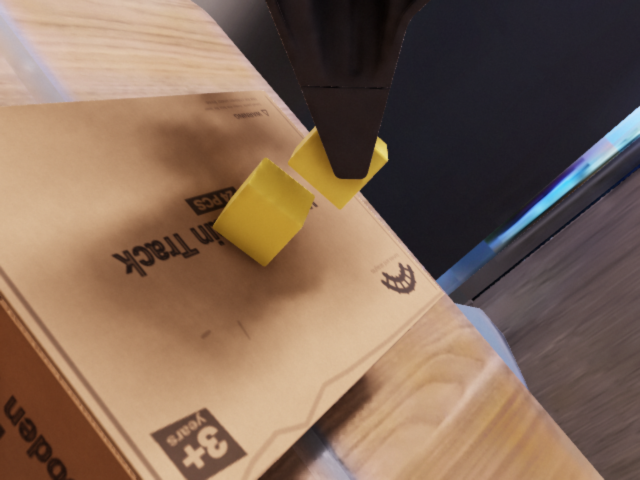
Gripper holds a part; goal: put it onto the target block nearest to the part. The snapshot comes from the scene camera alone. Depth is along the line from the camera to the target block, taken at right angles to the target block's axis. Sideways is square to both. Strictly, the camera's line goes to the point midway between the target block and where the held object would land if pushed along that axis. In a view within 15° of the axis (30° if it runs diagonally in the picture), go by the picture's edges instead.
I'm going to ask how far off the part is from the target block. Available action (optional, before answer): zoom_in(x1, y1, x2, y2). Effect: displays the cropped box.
zoom_in(210, 120, 360, 270)
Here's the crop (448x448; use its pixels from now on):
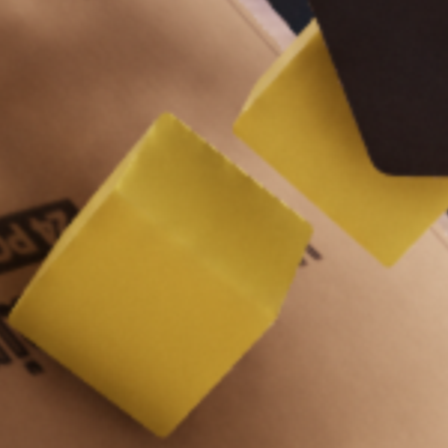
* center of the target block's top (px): (220, 208)
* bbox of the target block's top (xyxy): [112, 105, 318, 319]
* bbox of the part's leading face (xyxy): [227, 86, 397, 273]
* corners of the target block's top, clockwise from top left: (166, 105), (318, 226), (279, 319), (112, 189)
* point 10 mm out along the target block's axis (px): (267, 155)
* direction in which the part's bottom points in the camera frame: [-0.66, 0.69, 0.30]
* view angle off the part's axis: 76 degrees
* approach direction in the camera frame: [-0.60, 0.62, 0.50]
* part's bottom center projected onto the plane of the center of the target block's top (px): (262, 238)
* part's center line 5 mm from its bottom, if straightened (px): (342, 149)

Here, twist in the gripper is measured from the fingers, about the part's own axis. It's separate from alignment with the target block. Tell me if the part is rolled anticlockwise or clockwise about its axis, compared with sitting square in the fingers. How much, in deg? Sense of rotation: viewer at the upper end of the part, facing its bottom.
clockwise, 2 degrees

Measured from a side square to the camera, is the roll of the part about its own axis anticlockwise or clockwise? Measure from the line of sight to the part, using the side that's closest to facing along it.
anticlockwise

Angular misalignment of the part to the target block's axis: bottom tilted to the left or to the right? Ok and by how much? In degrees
left, 1 degree

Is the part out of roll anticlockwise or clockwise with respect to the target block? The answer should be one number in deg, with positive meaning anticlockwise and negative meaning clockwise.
-2

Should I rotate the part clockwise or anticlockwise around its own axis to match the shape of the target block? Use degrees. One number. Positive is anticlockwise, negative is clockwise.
2

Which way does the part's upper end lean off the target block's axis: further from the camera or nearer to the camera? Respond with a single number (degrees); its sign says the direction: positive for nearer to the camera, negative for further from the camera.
-12

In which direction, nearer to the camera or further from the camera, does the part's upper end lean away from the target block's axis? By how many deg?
further, 12 degrees
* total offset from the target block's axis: 6.5 mm
